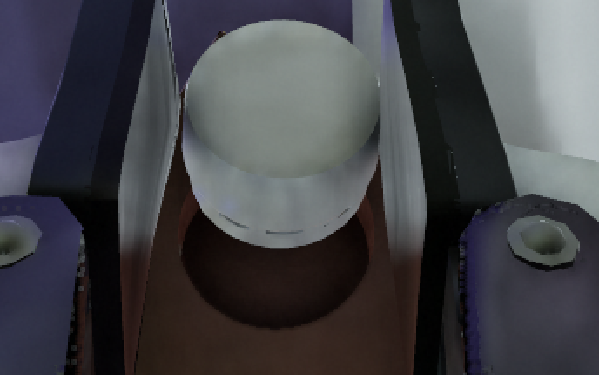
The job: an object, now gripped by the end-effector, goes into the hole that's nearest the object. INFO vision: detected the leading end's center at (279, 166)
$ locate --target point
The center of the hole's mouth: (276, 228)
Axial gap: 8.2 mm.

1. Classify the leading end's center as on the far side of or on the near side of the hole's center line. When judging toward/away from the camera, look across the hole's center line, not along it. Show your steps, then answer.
Leading end at (279, 166), hole at (276, 228)
Gap along the axis ≈ 8.2 mm
Pushed straight in, it lands at (278, 198)
Its miss has a component of 30.1 px to the far side
Scale that way ≈ 8.11 px/mm
Offset = 30.1 / 8.11 = 3.7 mm
Answer: Far side

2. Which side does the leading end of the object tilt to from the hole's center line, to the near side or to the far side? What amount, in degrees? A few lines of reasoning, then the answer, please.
If it were straight, the object would be seen about 26° from end-on
It's seen about 34° from end-on
Its rear end leans 34 - 26 = 8° to the far side, so its leading end points to the near side
Answer: Near side, 8°

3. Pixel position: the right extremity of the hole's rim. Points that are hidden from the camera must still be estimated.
(374, 231)

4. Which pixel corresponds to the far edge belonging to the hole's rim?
(281, 138)

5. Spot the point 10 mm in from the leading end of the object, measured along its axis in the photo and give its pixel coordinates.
(283, 113)

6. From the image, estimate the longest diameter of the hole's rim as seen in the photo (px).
196 px

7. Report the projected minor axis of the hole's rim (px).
189 px

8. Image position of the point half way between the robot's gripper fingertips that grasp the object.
(284, 52)
